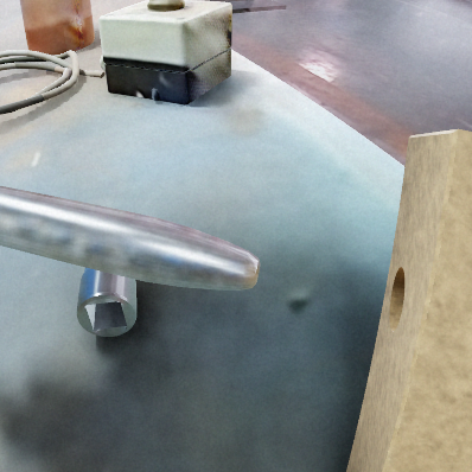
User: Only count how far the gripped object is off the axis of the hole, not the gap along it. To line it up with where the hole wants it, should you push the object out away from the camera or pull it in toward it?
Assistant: Pull in
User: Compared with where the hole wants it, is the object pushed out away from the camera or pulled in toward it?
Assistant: Pushed out
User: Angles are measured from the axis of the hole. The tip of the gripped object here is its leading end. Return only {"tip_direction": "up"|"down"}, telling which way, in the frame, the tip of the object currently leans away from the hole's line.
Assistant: {"tip_direction": "down"}
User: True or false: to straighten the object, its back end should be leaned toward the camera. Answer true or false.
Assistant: false
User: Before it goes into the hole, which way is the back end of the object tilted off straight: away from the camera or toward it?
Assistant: The back end is tilted 2° toward the camera.
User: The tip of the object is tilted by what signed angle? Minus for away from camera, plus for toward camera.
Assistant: -2°
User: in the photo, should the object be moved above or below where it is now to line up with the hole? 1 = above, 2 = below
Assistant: 2
